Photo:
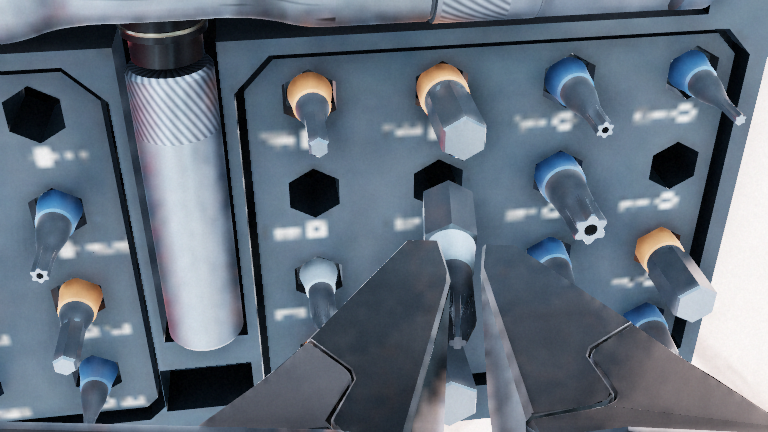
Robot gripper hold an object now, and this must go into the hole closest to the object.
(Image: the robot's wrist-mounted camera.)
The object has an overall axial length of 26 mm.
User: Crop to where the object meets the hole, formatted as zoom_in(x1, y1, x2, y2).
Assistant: zoom_in(270, 20, 640, 390)
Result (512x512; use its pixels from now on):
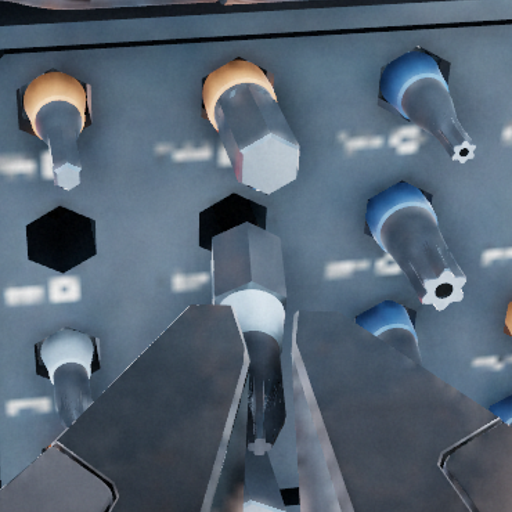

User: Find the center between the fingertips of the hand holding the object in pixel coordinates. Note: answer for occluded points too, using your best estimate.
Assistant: [253, 379]

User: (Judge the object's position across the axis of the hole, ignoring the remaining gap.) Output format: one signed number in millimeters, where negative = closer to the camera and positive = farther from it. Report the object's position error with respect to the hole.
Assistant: -4.6

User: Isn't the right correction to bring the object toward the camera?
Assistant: No

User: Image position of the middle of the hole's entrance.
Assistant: [233, 226]

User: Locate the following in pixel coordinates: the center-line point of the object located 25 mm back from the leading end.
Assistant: [259, 441]

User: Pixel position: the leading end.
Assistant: [245, 248]

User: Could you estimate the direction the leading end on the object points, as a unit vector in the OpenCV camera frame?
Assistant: [0.01, -0.62, 0.78]

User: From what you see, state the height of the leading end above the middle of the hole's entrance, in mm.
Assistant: 11.4 mm

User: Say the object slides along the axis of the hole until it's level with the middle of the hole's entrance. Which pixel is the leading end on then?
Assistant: [222, 190]

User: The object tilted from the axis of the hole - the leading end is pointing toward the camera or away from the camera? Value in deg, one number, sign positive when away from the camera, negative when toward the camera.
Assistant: -2

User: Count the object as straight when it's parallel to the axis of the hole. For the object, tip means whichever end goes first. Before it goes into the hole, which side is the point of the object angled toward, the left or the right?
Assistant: It's angled toward the right.
